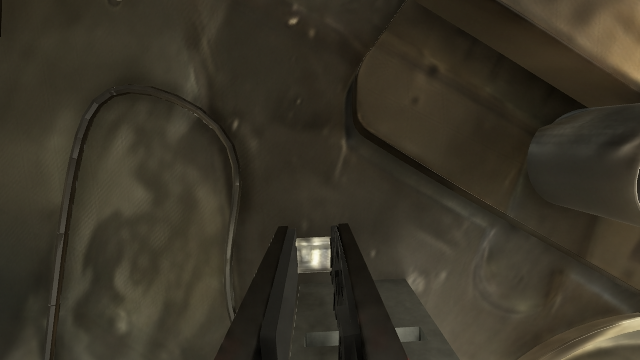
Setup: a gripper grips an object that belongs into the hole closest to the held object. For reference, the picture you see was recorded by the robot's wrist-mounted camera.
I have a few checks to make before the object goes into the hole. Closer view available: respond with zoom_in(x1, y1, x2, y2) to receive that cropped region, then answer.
zoom_in(240, 200, 400, 360)
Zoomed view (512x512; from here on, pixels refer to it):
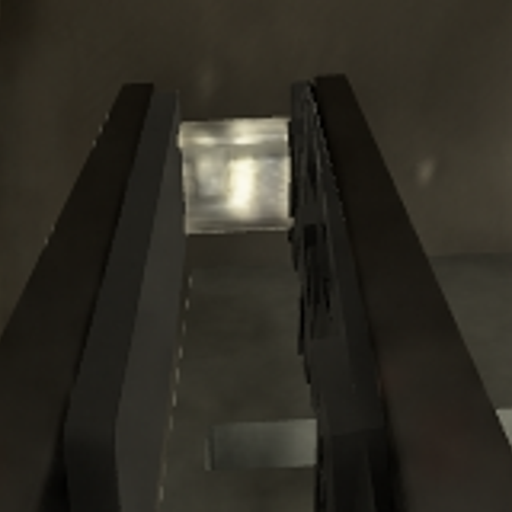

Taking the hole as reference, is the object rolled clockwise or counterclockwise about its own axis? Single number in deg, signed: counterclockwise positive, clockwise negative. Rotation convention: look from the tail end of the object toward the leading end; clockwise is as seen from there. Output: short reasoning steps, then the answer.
Across its leading end, its midline runs from (175, 226) to (304, 219)
Matched to the hole, that would run from (175, 225) to (304, 220)
So it's rolled about 1° counterclockwise
Answer: 1

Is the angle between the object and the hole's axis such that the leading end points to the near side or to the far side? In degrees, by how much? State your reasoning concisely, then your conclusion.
If it were straight, the object would be seen about 62° from end-on
It's seen about 56° from end-on
Its tail end leans 62 - 56 = 6° to the near side, so its leading end points to the far side
Answer: far side, 6 deg
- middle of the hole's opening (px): (278, 443)
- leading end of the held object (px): (240, 223)
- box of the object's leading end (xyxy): [174, 208, 306, 238]
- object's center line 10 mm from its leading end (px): (236, 149)
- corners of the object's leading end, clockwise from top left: (176, 215), (302, 208), (306, 231), (174, 238)
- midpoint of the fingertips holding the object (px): (238, 157)
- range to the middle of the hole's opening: 11.7 cm
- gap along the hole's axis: 30.3 mm
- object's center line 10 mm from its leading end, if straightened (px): (235, 144)
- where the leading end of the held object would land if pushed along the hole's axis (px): (253, 447)
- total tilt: 7 deg
